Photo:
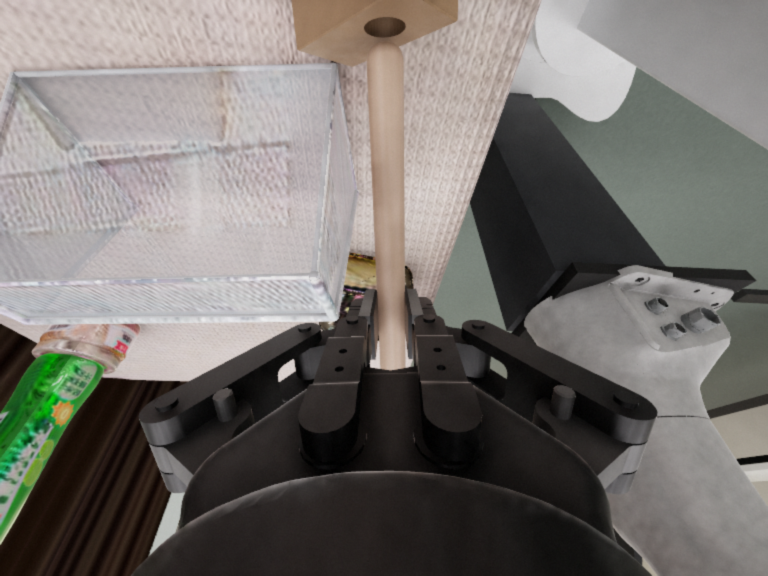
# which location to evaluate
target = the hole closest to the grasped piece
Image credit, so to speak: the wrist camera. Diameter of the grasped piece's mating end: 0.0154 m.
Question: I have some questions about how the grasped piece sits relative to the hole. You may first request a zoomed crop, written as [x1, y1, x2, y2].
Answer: [260, 0, 450, 190]
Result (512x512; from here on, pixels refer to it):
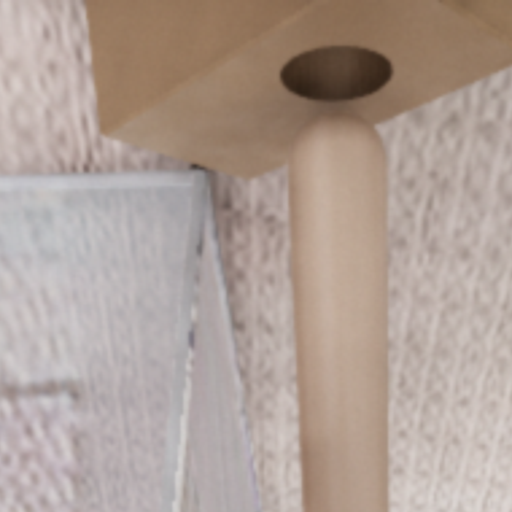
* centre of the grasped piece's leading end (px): (335, 122)
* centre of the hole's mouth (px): (336, 75)
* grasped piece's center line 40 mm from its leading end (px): (343, 412)
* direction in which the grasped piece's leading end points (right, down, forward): [-0.03, -0.94, -0.33]
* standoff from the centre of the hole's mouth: 4.8 mm
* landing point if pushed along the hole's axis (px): (334, 82)
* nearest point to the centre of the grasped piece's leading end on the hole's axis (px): (337, 115)

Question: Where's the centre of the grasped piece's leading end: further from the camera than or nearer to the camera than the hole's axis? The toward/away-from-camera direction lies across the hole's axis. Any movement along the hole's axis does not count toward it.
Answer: further
